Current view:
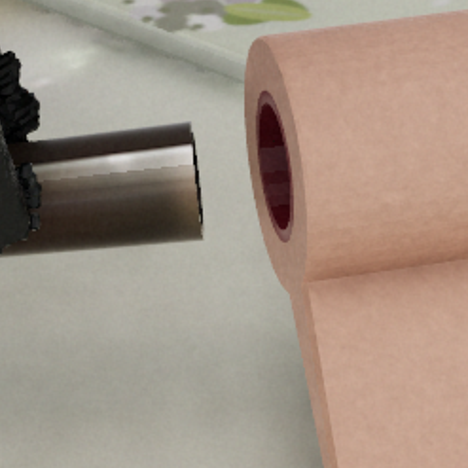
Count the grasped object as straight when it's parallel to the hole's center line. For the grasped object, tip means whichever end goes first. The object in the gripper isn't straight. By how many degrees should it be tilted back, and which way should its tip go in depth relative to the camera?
13°, tip away from the camera
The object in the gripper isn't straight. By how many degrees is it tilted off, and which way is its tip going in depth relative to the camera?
13°, tip toward the camera
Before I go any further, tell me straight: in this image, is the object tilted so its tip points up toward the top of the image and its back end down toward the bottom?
No
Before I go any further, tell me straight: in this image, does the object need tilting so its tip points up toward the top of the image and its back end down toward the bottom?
Yes
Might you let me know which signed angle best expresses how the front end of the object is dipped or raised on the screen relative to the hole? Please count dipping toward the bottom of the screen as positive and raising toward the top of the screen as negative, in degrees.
+2°
